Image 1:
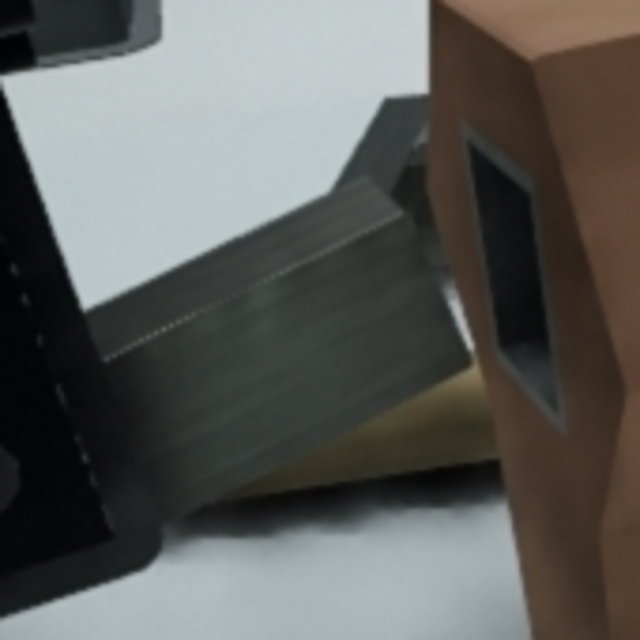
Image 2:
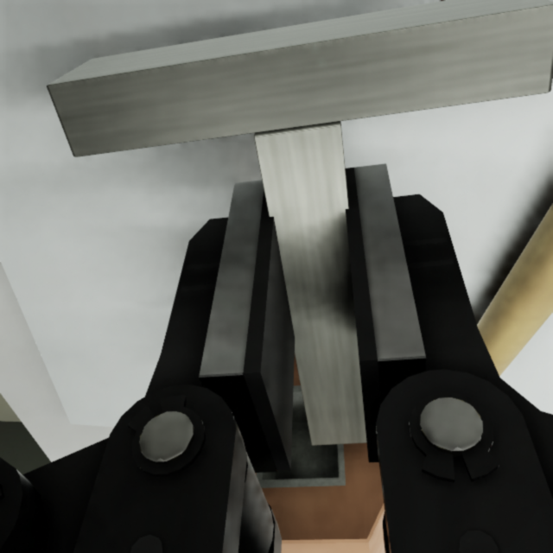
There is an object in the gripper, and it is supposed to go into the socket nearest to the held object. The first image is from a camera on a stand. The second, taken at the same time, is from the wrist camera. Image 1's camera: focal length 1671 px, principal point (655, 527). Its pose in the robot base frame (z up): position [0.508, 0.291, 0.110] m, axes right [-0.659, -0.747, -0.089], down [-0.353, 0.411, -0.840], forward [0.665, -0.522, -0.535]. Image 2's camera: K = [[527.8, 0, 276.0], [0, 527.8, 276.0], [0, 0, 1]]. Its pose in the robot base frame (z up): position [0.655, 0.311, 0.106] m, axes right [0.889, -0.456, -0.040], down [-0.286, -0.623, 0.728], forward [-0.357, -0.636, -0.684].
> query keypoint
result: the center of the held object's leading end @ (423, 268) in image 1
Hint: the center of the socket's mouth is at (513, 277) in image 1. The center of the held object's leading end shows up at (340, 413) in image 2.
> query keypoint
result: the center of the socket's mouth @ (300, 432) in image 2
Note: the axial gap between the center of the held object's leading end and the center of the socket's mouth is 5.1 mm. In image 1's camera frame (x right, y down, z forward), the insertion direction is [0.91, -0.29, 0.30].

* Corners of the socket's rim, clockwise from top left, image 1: (466, 139), (529, 193), (560, 418), (499, 349)
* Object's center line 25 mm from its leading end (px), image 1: (151, 404)
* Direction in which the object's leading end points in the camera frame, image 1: [0.86, -0.47, 0.17]
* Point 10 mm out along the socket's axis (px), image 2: (293, 407)
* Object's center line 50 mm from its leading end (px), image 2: (307, 175)
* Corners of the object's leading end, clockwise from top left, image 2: (312, 387), (365, 384), (371, 444), (311, 446)
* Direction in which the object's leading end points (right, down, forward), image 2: [0.16, 0.83, 0.54]
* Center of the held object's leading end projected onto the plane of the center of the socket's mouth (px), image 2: (342, 426)
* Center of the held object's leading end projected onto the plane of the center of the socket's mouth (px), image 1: (480, 254)
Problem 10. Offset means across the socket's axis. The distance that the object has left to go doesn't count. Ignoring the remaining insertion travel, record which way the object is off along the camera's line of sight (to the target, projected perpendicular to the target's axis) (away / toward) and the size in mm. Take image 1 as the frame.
Away, 8 mm
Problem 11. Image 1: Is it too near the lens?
No
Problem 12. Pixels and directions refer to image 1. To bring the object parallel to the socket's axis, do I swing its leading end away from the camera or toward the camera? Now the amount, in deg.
Away, 5°
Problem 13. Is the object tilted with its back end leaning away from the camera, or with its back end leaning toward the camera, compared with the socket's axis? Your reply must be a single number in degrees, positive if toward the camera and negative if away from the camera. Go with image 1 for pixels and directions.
-5
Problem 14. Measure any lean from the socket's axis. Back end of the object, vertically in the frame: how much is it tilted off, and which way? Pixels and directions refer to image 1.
12°, down
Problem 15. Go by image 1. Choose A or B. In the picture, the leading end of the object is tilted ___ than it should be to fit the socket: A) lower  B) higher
B
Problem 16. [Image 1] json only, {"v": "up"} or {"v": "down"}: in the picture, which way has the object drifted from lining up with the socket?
{"v": "up"}
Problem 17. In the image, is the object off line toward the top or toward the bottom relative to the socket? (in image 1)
Toward the top
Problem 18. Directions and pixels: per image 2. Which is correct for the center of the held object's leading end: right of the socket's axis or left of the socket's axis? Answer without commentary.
Right
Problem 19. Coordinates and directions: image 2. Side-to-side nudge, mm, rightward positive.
-9 mm
